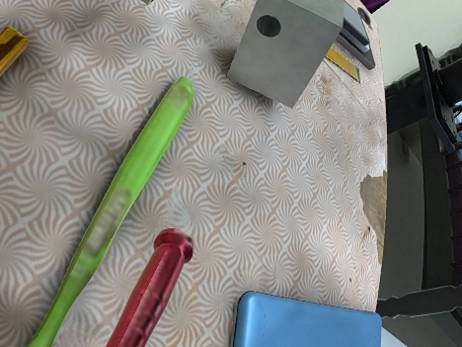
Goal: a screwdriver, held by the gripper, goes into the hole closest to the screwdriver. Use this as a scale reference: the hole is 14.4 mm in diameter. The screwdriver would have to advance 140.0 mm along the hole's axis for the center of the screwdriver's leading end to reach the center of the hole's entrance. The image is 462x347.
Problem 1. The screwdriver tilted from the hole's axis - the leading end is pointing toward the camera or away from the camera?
Away
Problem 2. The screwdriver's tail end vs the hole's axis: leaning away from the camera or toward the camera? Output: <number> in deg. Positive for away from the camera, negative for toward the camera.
-26
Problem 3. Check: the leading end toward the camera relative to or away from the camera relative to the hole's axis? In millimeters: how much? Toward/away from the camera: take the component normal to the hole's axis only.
3 mm away
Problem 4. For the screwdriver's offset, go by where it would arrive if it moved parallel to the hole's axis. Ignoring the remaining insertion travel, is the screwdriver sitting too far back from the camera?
Yes.
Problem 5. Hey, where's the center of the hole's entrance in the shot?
(268, 26)
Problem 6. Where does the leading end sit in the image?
(175, 243)
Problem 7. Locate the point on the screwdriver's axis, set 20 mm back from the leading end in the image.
(156, 282)
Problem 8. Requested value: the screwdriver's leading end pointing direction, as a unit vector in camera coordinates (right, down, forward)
[0.34, -0.42, 0.84]
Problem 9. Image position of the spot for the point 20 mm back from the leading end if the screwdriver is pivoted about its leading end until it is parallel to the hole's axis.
(150, 295)
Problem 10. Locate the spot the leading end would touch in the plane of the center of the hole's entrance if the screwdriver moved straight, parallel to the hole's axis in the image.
(267, 30)
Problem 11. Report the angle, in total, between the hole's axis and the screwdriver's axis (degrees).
26
